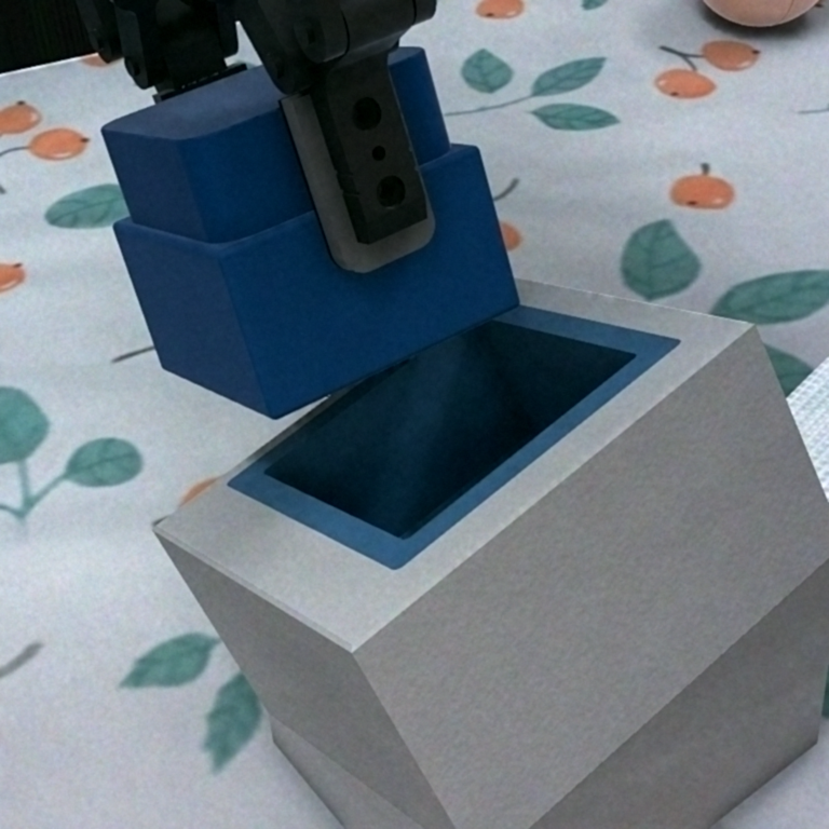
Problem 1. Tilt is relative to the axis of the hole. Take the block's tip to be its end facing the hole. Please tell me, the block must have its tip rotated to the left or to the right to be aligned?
To the right.
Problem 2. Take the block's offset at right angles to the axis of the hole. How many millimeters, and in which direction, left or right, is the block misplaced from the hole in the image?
12.7 mm, left
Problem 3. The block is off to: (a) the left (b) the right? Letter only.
a
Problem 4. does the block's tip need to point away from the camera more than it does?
yes
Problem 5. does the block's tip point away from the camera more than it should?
no
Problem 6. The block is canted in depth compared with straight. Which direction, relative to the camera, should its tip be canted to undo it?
Away from the camera
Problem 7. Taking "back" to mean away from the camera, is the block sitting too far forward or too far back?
too far back
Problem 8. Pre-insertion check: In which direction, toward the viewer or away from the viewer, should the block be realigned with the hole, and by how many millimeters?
Toward the viewer, 27.6 mm
